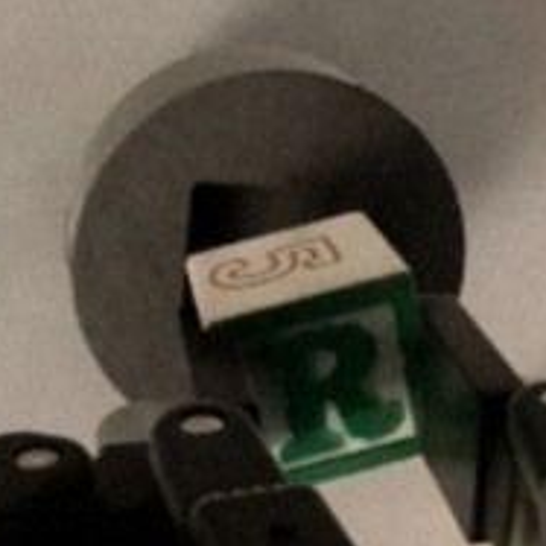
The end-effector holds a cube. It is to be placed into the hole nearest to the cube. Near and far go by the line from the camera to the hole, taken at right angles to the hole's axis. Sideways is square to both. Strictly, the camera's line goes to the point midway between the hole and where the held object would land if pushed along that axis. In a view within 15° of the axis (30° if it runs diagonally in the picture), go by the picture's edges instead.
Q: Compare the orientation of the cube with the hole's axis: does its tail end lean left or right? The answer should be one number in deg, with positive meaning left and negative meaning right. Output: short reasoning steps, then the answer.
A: Leading end at x=293, y=315
30 mm back along its center line: x=326, y=389
If it were straight, that would be at x=330, y=388
The difference has a component of 4.2 px left
At about 7.02 px/mm, that's 4.2 / 7.02 = 0.6 mm
Its tail end leans asin(0.6 / 30) = 1° that way, so its leading end points right
Answer: 1
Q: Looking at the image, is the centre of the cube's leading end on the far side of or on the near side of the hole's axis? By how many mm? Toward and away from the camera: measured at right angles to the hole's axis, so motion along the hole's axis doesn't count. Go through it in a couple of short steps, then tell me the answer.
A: Leading end at x=293, y=315, hole at x=274, y=271
Gap along the axis ≈ 13.3 mm
Pushed straight in, it lands at x=279, y=289
Its miss has a component of 17.8 px to the far side
Scale that way ≈ 5.26 px/mm
Offset = 17.8 / 5.26 = 3.4 mm
Answer: 3.4 mm to the far side
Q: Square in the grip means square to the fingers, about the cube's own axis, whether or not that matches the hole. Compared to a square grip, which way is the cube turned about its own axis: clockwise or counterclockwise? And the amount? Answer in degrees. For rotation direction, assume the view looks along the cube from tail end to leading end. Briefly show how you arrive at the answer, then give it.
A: Across its leading end, its midline runs from x=204, y=338 to x=380, y=291
Square in the fingers, that would run from x=202, y=320 to x=381, y=310
So it's rolled about 13° counterclockwise
Answer: 13 degrees counterclockwise
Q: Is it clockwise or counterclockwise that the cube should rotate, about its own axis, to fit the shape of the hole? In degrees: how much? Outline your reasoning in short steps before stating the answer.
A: Across its leading end, its midline runs from x=204, y=338 to x=380, y=291
Matched to the hole, that would run from x=202, y=312 to x=380, y=318
So it's rolled about 18° counterclockwise
Answer: 18 degrees clockwise
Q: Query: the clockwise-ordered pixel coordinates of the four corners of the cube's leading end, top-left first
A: x=182, y=255, x=362, y=208, x=395, y=370, x=225, y=416
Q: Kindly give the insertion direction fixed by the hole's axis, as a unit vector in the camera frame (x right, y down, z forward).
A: [-0.06, -0.28, 0.96]
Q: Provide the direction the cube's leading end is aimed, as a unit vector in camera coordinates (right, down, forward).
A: [-0.04, -0.28, 0.96]
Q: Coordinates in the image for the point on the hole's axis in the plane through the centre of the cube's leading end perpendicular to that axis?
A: x=287, y=297
